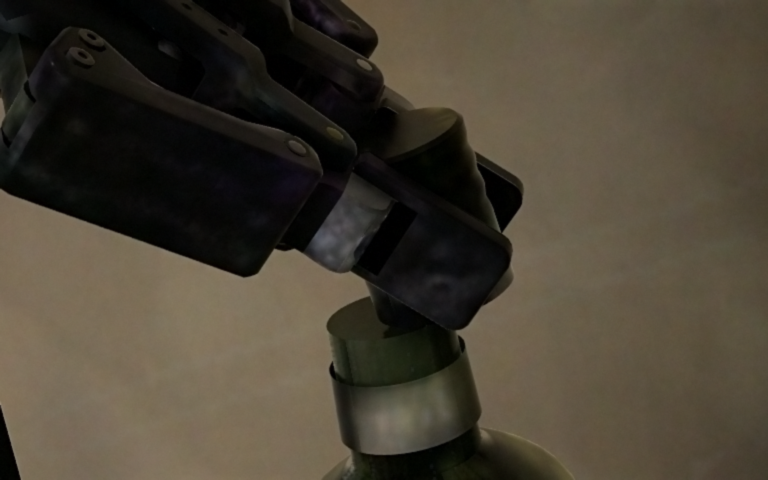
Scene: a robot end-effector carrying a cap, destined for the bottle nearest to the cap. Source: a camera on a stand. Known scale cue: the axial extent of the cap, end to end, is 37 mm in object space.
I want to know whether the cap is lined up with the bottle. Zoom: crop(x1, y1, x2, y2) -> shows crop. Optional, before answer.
crop(230, 0, 610, 380)
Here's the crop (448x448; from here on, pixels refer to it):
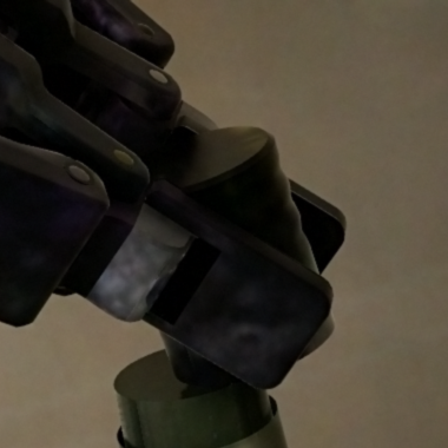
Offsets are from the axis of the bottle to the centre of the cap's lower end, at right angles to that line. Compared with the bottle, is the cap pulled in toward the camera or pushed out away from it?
Pulled in
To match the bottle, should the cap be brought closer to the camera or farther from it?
Farther
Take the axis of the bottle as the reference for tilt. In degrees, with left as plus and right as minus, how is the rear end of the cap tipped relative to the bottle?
+6.8°
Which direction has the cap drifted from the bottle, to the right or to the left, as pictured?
It has drifted to the right.
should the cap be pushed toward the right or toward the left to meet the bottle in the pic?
toward the left
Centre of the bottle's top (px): (186, 370)
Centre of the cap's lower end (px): (254, 346)
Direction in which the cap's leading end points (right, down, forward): [0.31, 0.89, 0.33]
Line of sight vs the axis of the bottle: 68.7°
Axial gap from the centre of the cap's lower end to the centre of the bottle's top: 4.8 mm
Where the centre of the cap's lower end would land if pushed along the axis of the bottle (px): (259, 370)
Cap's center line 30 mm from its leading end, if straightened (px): (222, 192)
